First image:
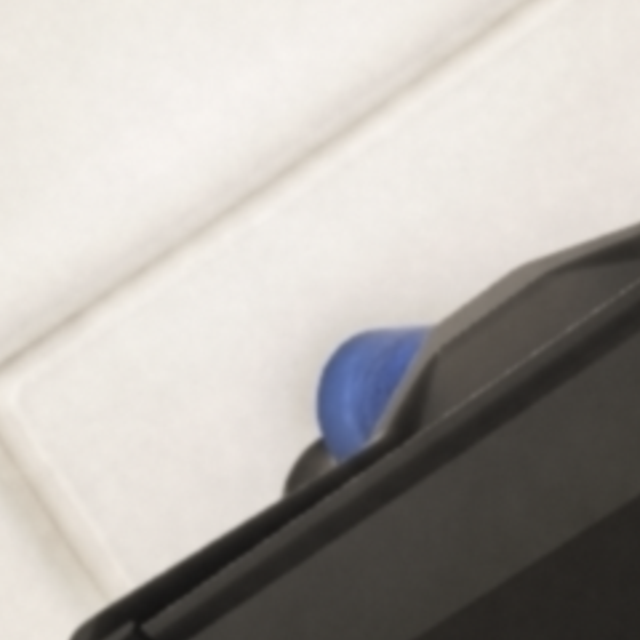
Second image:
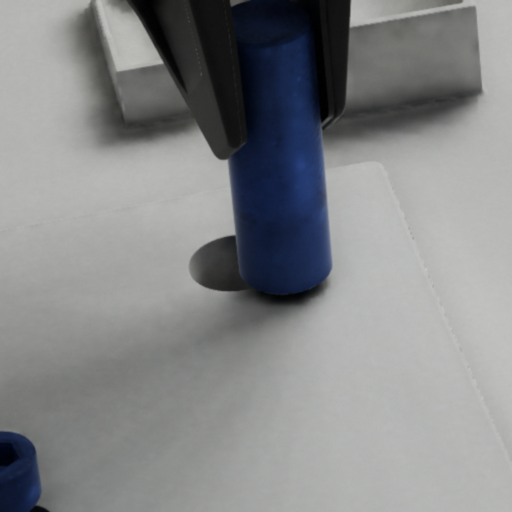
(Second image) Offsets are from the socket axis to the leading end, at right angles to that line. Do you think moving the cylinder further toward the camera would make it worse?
Yes

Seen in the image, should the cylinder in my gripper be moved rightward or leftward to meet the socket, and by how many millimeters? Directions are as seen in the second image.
Leftward, 8.4 mm

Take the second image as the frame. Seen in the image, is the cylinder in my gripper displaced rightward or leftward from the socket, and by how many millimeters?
Rightward, 8.4 mm
